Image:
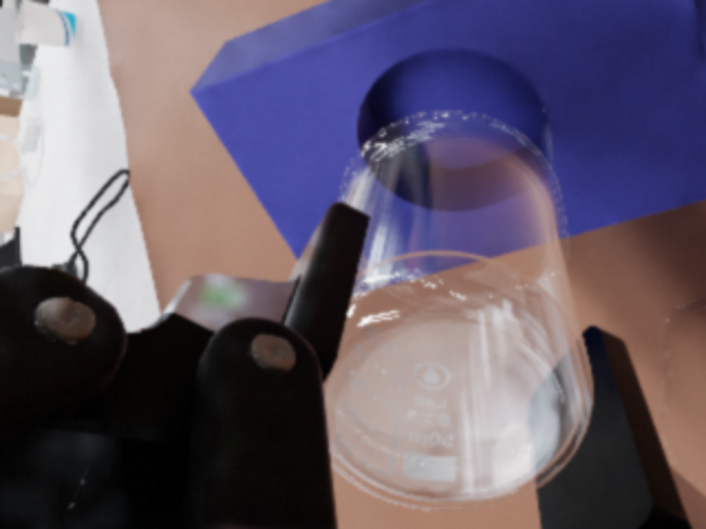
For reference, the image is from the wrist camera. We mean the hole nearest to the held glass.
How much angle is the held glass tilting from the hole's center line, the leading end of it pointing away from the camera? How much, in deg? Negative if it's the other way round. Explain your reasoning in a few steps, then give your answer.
Leading end at (456, 217)
50 mm back along its center line: (453, 373)
If it were straight, that would be at (453, 408)
The difference has a component of 32.1 px closer to the camera
At about 4.23 px/mm, that's 32.1 / 4.23 = 7.6 mm
Its rear end leans asin(7.6 / 50) = 9° that way, so its leading end points farther from the camera
Answer: 9
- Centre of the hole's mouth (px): (457, 139)
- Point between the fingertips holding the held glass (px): (454, 304)
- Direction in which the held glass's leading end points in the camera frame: [0.08, -0.40, 0.91]
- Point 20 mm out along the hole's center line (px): (457, 183)
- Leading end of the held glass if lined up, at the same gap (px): (457, 218)
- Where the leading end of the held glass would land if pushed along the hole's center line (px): (457, 139)
